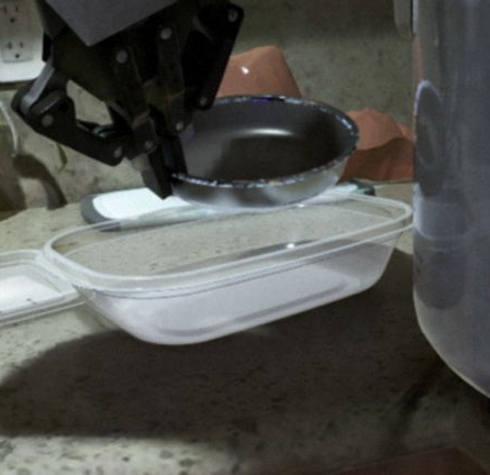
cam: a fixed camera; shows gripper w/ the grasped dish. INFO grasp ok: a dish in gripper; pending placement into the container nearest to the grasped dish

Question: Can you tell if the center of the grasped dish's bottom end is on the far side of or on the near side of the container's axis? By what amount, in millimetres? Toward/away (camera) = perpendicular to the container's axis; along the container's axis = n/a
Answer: Unclear from this view: probably between 0 mm and 14 mm to the far side. I'd look again from closer, or from another side.
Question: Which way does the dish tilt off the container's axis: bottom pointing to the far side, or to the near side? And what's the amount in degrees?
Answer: Far side, 19°
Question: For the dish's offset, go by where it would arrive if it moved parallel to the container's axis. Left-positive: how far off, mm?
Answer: -14 mm
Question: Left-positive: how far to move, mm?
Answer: 14 mm
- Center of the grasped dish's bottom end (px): (250, 171)
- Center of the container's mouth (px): (232, 225)
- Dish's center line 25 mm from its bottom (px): (249, 135)
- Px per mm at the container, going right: 1.6
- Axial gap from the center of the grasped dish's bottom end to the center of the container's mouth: 33 mm
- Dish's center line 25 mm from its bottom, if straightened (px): (247, 132)
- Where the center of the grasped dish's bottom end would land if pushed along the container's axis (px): (253, 221)
